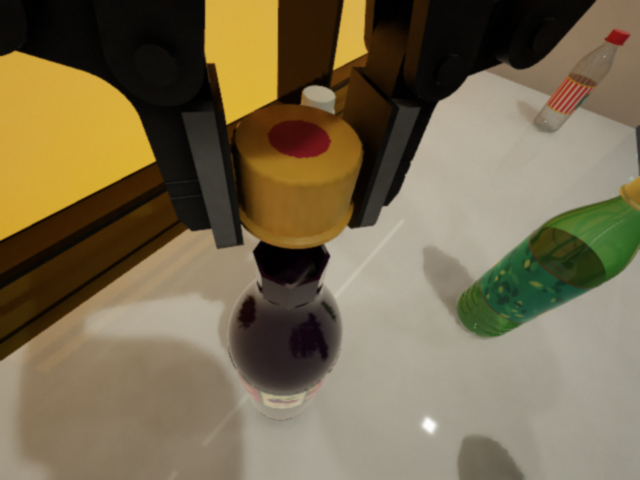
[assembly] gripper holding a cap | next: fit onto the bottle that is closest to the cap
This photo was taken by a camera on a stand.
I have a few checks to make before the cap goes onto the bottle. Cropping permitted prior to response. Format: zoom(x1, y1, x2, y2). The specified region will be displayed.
zoom(130, 50, 400, 320)
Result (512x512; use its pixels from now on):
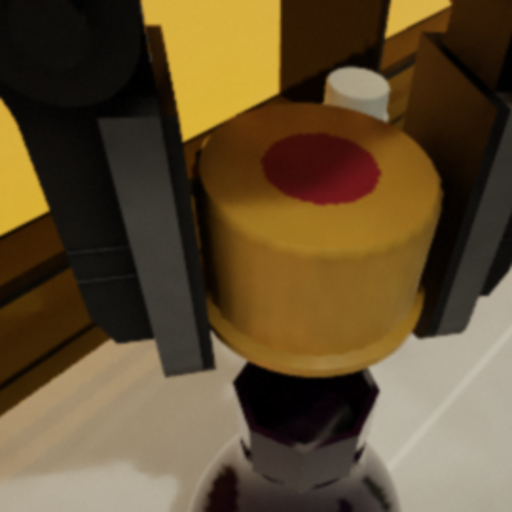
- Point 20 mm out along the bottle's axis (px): (314, 312)
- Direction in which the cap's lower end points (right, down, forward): [-0.13, 0.59, 0.80]
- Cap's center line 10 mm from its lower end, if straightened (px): (316, 231)
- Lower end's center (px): (312, 284)
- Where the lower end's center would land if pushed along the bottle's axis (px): (304, 374)
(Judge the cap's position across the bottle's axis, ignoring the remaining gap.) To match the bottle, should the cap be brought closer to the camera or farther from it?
Closer
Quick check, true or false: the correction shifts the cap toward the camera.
True
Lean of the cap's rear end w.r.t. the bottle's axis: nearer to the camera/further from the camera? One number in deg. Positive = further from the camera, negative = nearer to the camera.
-1
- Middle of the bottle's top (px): (307, 386)
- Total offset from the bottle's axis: 3 mm
